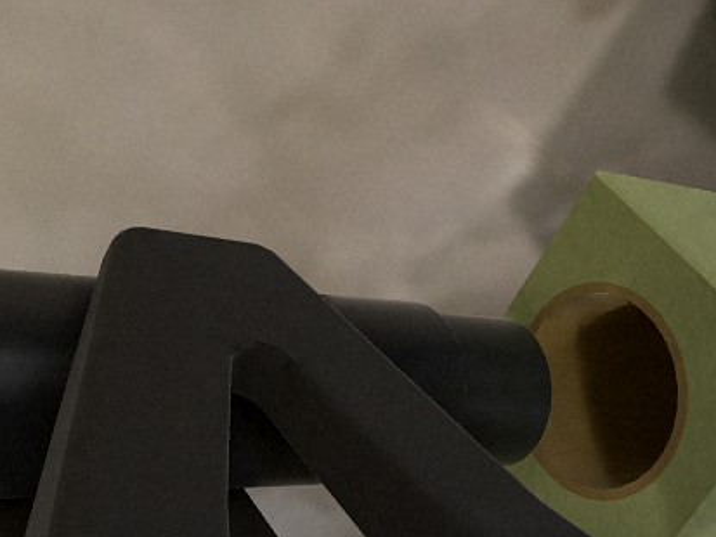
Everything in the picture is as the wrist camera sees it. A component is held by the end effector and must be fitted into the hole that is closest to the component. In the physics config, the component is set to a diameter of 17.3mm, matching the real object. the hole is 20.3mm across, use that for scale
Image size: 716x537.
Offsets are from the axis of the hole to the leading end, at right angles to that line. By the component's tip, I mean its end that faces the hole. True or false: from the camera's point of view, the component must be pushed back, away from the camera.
False

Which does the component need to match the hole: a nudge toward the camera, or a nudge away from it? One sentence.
It needs a nudge toward the camera.

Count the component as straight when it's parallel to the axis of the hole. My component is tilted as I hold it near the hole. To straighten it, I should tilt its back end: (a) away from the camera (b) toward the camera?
b

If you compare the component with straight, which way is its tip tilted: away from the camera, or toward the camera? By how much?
Toward the camera, 4 degrees
